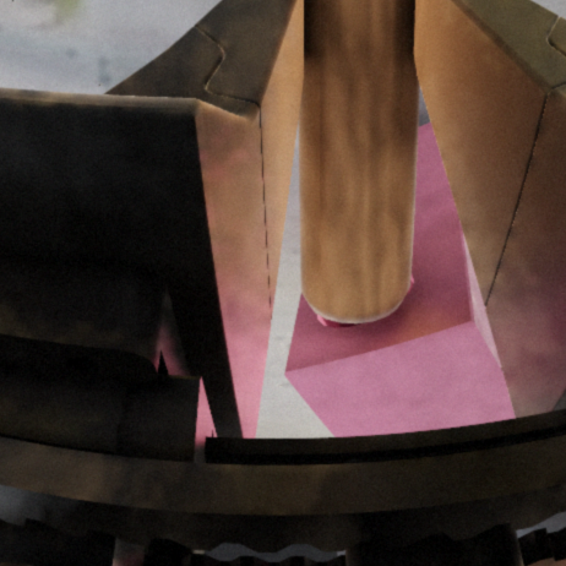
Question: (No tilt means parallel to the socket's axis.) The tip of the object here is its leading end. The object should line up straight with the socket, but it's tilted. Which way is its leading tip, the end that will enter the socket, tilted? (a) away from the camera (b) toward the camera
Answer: a

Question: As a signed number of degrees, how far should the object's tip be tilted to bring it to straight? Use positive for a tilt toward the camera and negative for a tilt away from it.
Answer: +14°

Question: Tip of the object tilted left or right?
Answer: Left

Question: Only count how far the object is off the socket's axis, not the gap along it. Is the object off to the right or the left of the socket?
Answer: It's off to the left.

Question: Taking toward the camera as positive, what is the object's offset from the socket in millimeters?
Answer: 6.5 mm

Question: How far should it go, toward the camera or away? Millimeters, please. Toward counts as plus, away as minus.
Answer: -6.5 mm

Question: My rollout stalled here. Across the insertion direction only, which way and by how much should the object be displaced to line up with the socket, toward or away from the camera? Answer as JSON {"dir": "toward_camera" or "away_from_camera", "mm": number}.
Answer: {"dir": "away_from_camera", "mm": 6.5}
